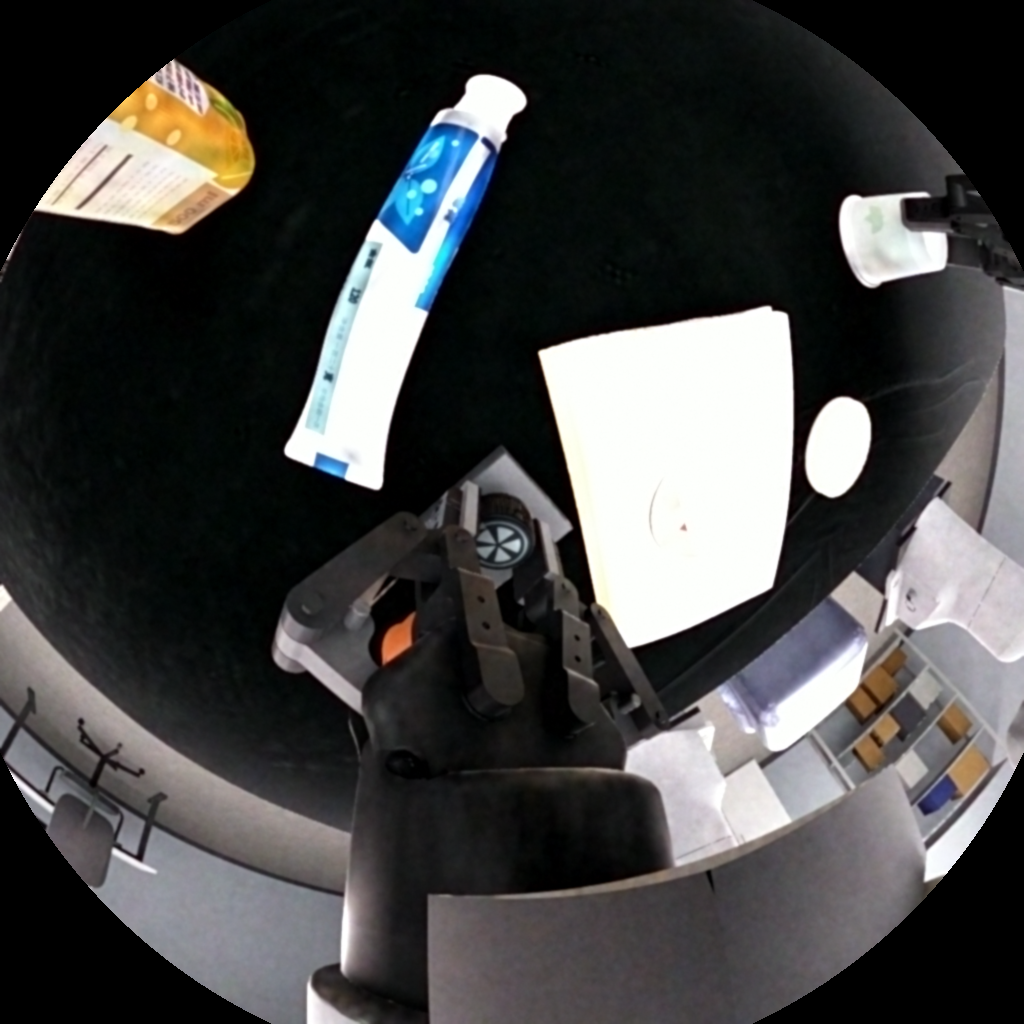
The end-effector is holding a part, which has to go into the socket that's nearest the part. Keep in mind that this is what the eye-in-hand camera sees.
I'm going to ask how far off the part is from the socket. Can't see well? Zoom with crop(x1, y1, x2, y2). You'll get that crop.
crop(370, 430, 570, 630)
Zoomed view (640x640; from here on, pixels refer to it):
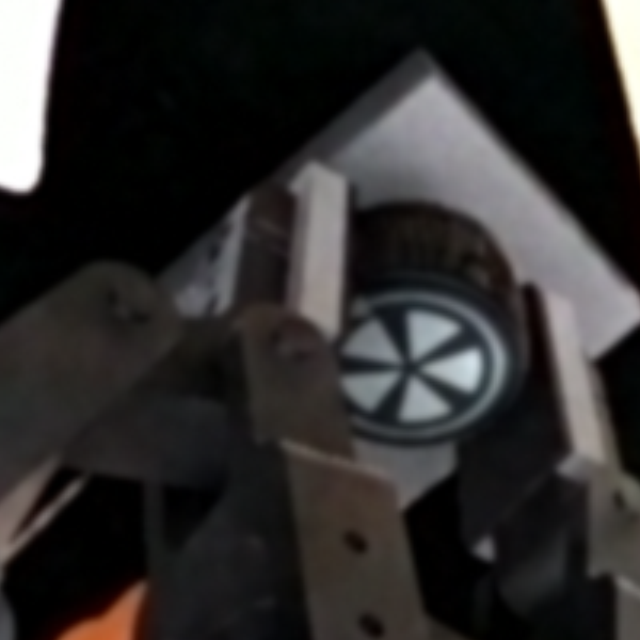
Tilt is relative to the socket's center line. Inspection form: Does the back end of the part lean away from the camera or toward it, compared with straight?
The back end leans 7.1° away from the camera.
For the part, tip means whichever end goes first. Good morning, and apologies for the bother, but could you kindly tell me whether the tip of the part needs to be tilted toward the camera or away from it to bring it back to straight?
Away
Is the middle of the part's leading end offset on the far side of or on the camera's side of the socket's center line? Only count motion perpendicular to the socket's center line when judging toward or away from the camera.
camera's side
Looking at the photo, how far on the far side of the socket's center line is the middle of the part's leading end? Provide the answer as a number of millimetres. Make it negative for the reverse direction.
-10.0
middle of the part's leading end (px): (408, 295)
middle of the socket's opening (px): (402, 306)
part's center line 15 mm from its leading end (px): (409, 362)
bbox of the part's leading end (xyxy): [297, 200, 519, 380]
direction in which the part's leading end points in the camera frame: [-0.04, -0.57, 0.82]
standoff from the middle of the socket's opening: 15.2 mm
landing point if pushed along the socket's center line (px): (395, 249)
